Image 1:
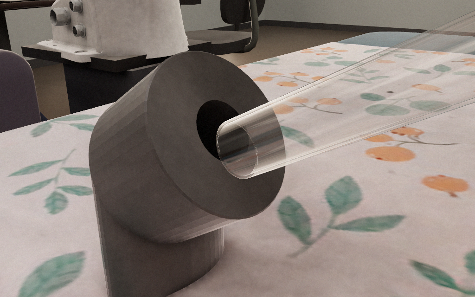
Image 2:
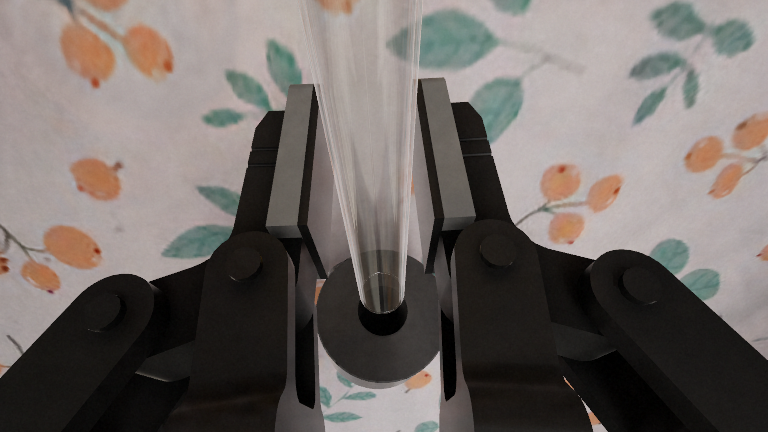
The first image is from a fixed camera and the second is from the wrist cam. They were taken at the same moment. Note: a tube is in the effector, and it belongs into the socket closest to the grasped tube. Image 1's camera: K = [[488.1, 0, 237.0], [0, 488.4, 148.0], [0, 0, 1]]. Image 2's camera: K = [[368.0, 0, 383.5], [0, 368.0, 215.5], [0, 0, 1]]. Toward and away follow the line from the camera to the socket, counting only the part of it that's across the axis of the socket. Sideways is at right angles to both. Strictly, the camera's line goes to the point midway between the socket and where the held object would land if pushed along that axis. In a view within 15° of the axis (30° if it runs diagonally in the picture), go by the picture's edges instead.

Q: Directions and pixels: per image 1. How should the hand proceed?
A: Tilt the tube's back end 5 deg up in the image and 5 deg towards the camera, pivoting on its leading end. Move the tube 0.7 cm up in the image. Then guide it straight in.
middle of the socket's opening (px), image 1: (223, 131)
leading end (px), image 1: (237, 149)
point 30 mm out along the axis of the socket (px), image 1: (290, 92)
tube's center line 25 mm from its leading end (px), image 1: (300, 124)
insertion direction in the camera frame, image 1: [-0.65, 0.33, 0.69]
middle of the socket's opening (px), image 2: (382, 310)
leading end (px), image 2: (382, 292)
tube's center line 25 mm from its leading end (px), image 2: (380, 268)
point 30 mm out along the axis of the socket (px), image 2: (388, 288)
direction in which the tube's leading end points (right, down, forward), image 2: [0.02, 0.54, 0.84]
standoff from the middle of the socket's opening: 0.2 cm
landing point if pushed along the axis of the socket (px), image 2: (381, 293)
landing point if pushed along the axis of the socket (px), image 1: (234, 151)

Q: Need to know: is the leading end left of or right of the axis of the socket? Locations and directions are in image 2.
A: left
